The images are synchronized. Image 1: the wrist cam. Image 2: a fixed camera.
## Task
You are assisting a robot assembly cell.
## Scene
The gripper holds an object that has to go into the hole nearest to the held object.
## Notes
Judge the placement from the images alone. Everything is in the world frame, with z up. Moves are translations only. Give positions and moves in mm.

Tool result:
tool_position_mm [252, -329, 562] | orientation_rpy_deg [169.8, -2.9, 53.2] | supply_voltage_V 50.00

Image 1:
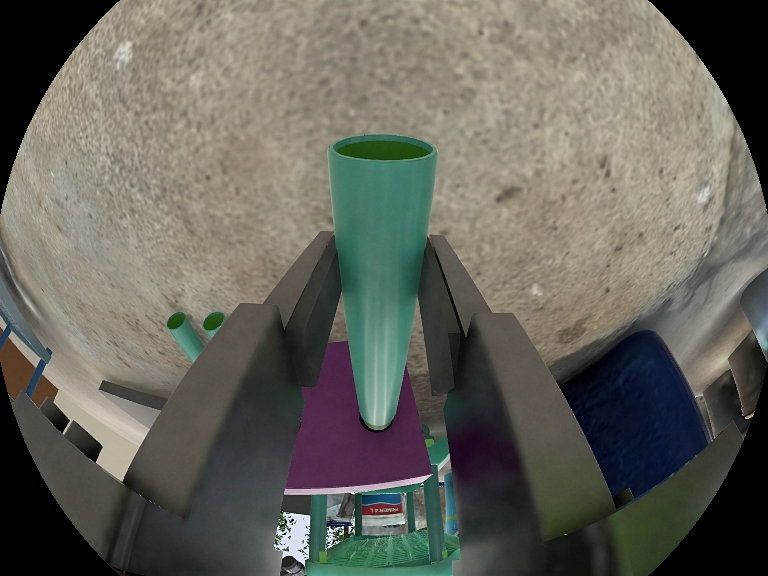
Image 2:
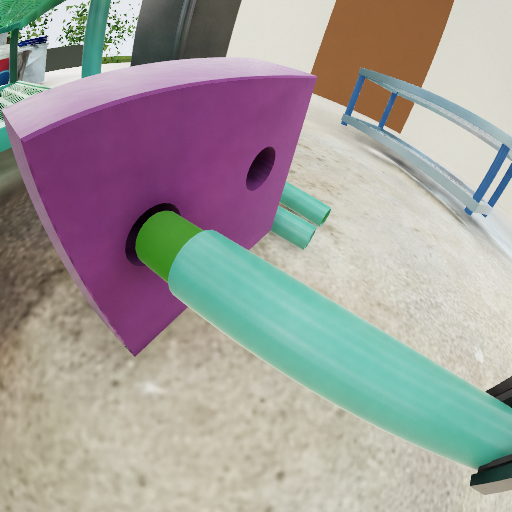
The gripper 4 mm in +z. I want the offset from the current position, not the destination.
[0, 0, 4]
